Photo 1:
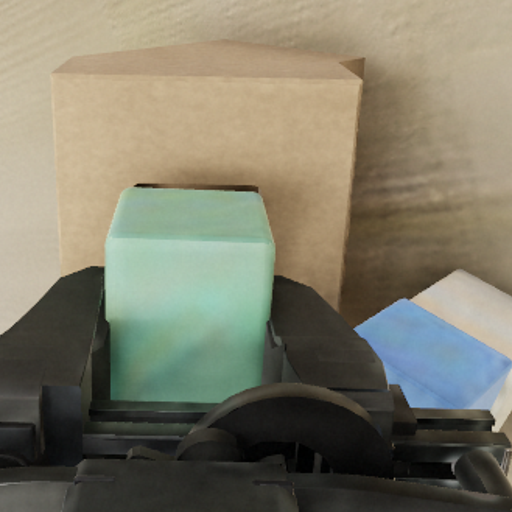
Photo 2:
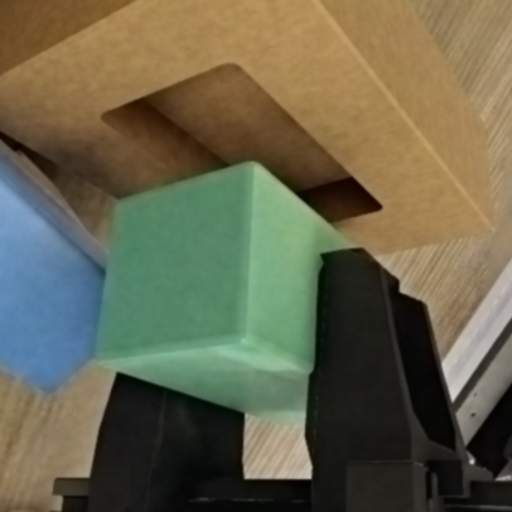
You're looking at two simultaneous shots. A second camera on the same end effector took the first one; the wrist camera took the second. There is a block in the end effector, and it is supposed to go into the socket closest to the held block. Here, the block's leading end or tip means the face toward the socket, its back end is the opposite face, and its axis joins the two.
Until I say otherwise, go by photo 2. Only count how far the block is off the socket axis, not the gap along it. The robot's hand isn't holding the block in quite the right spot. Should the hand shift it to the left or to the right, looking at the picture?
It should shift it to the left.
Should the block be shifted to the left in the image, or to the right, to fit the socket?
It should be shifted to the left.
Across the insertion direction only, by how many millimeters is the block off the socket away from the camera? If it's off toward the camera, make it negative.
+3 mm
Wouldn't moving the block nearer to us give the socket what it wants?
Yes
